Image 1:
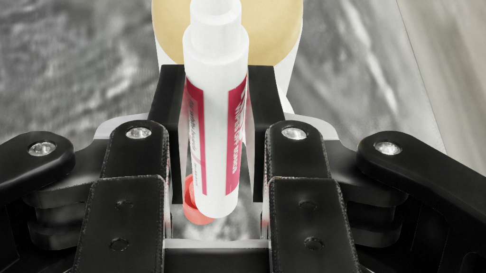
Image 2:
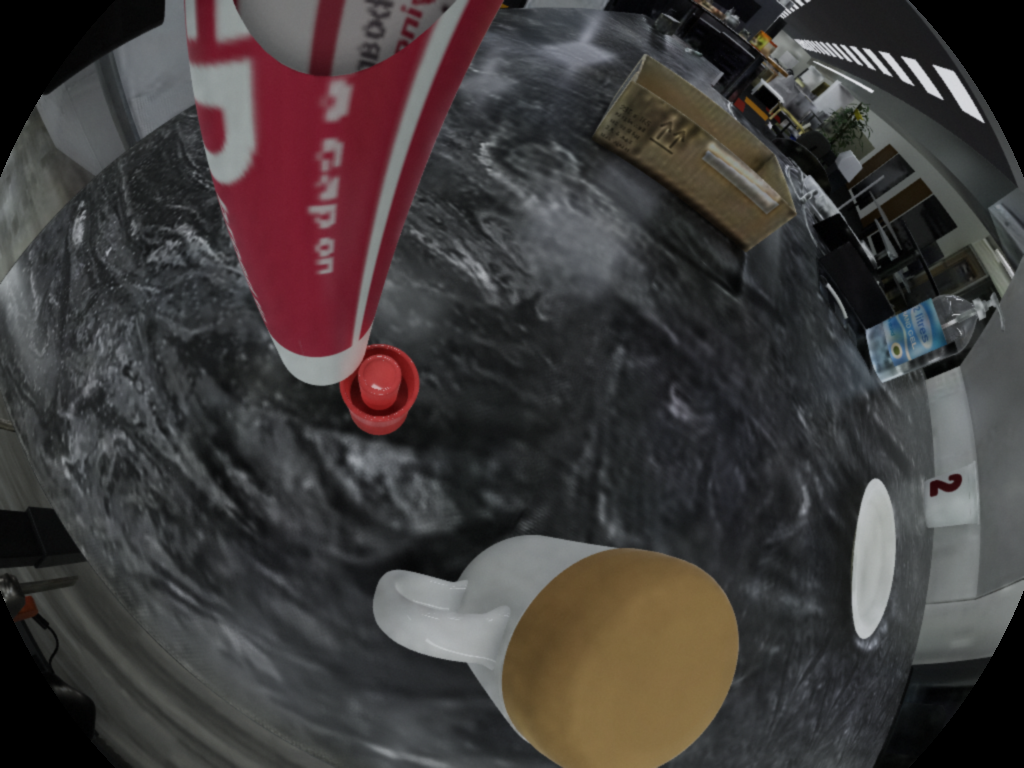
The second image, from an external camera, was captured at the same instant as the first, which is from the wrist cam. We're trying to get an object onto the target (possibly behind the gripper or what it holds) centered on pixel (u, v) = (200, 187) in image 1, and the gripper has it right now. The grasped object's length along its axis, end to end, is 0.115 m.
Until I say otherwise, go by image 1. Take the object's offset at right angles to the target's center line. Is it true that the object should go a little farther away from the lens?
Yes
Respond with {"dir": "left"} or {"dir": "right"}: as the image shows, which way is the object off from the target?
{"dir": "right"}
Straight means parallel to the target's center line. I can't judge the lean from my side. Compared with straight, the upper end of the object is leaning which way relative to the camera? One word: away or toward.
away
